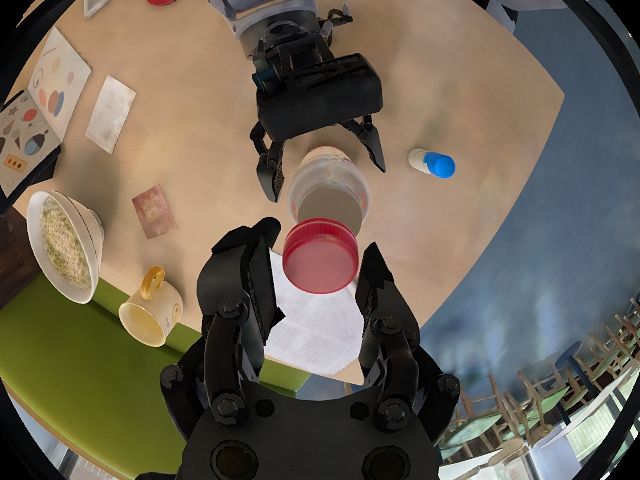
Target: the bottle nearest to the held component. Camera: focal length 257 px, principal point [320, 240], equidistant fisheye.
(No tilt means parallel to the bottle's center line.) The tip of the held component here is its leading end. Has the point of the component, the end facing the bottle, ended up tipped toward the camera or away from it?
Toward the camera
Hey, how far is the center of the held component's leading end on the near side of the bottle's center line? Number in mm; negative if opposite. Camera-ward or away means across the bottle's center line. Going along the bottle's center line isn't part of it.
-13.8
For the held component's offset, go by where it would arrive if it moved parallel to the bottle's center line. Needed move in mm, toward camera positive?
13.8 mm
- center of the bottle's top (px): [330, 220]
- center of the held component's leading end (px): [320, 249]
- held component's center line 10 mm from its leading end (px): [320, 259]
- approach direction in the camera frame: [0.01, -0.41, 0.91]
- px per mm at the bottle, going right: 1.7
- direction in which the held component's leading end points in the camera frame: [0.02, -0.55, 0.84]
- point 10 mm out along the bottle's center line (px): [330, 226]
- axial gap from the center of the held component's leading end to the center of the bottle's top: 8.9 mm
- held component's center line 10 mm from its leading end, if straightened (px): [320, 257]
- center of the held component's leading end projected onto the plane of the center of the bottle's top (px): [320, 242]
